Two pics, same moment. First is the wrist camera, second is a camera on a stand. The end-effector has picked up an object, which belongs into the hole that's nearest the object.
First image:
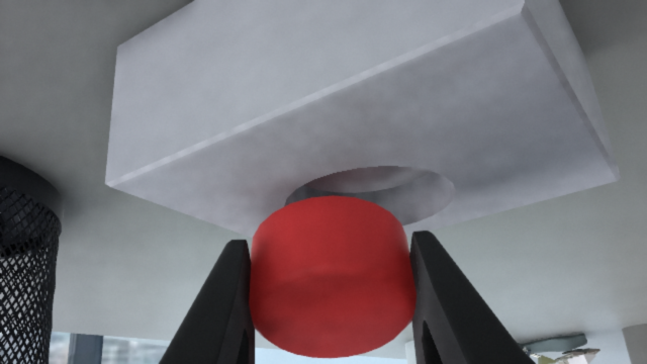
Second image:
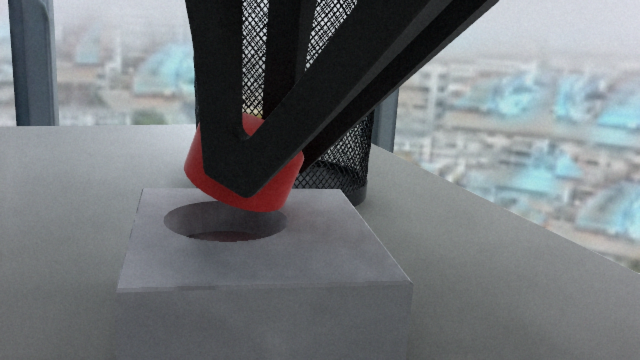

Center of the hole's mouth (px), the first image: [369, 203]
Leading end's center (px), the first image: [329, 249]
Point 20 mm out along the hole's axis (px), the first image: [380, 304]
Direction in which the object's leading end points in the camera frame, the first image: [-0.04, -0.71, 0.71]
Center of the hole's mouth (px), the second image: [226, 219]
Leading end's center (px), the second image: [235, 182]
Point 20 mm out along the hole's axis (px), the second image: [228, 147]
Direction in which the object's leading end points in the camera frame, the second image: [-0.39, 0.85, 0.36]
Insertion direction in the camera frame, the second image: [-0.06, 0.96, 0.26]
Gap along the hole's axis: 8.2 mm
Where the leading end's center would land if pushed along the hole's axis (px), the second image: [235, 209]
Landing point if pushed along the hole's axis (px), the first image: [326, 210]
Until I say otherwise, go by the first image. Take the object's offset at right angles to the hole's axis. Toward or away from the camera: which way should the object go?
Toward the camera
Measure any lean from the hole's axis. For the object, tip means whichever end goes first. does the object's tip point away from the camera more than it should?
yes
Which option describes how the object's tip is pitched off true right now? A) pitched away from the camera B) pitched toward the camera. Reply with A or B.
A
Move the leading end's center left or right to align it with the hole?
Right
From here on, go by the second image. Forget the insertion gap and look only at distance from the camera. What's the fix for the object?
Move it toward the camera.
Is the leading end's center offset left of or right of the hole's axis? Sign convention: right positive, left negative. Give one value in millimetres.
2.3
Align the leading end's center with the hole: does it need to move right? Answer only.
No
